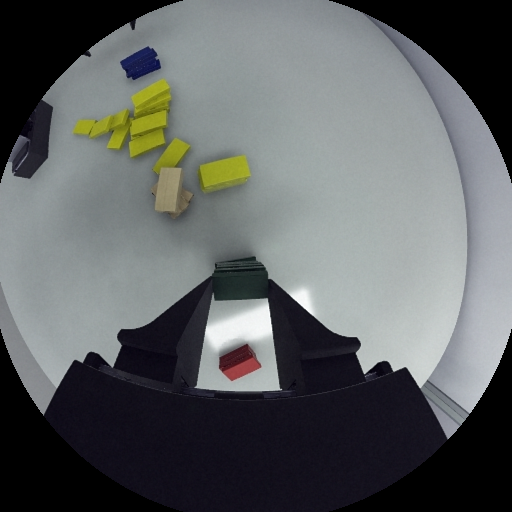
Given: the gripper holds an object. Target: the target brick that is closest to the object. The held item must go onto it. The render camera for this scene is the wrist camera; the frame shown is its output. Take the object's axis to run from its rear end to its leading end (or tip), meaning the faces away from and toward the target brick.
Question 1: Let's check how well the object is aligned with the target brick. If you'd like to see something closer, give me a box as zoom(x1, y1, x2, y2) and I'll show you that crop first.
zoom(180, 220, 290, 330)
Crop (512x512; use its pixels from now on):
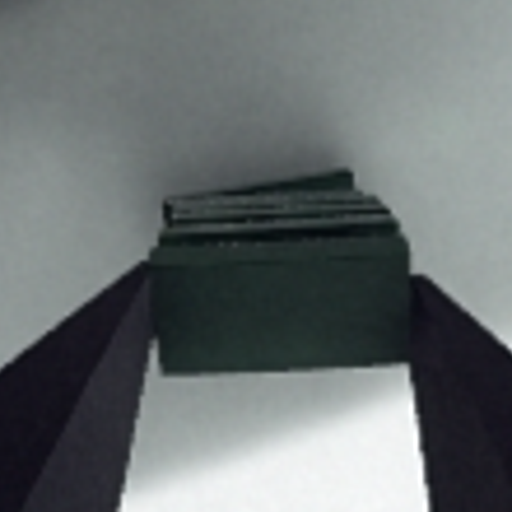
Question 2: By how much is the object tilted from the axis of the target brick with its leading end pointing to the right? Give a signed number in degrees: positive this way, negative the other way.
9
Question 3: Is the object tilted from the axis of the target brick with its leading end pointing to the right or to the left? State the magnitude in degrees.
9° right
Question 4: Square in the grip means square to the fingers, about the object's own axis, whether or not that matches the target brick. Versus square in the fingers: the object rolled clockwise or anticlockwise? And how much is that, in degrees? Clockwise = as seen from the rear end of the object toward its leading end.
6° anticlockwise
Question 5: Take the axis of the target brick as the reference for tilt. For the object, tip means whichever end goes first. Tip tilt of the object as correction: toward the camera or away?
As correction, the tip should be tilted 10° away from the camera.
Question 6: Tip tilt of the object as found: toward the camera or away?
As found, the tip is tilted 10° toward the camera.
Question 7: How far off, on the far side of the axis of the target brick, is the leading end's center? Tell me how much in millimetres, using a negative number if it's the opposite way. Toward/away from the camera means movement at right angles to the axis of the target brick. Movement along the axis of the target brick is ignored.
-0.6
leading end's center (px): [281, 297]
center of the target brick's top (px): [280, 287]
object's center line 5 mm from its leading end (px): [281, 312]
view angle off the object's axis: 30°
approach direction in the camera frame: [-0.17, -0.16, 0.97]
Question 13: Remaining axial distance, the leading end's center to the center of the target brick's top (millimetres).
Hard to tell at this size: about 0 to 12 mm. A closer look would settle it.
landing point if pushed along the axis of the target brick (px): [278, 285]
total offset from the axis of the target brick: 0.6 mm
